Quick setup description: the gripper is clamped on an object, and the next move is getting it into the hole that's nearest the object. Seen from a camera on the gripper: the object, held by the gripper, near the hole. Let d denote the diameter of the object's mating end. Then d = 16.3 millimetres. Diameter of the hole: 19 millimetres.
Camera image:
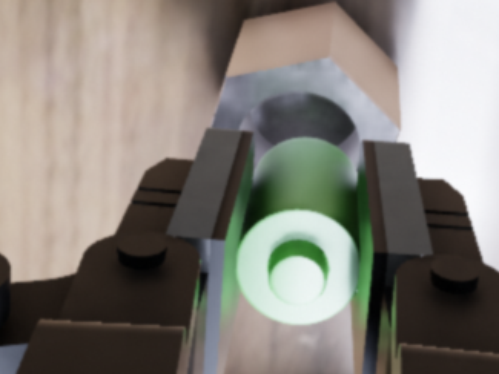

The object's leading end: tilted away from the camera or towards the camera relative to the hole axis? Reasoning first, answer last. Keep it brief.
Leading end at [305, 187]
20 mm back along its center line: [299, 251]
If it were straight, that would be at [296, 260]
The difference has a component of 9.6 px towards the camera
At about 6.66 px/mm, that's 9.6 / 6.66 = 1.4 mm
Its back end leans asin(1.4 / 20) = 4° that way, so its leading end points away from the camera
So: away
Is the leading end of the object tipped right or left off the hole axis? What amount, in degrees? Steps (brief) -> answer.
Leading end at [305, 187]
20 mm back along its center line: [299, 251]
If it were straight, that would be at [296, 260]
The difference has a component of 1.8 px right
At about 7.6 px/mm, that's 1.8 / 7.6 = 0.2 mm
Its back end leans asin(0.2 / 20) = 1° that way, so its leading end points left
So: 1 deg left
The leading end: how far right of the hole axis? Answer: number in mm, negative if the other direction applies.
1.9
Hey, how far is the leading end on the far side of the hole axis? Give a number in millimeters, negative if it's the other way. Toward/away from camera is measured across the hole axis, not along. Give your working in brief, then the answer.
Leading end at [305, 187], hole at [298, 148]
Gap along the axis ≈ 3.9 mm
Pushed straight in, it lands at [307, 174]
Its miss has a component of 24.7 px away from the camera
Scale that way ≈ 5.93 px/mm
Offset = 24.7 / 5.93 = 4.2 mm
So: 4.2
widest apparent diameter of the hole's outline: 125 px
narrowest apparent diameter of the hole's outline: 112 px
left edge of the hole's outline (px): [236, 140]
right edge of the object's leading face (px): [359, 194]
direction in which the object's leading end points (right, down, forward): [0.03, -0.22, 0.98]
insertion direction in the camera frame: [0.05, -0.29, 0.96]
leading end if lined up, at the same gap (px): [296, 160]
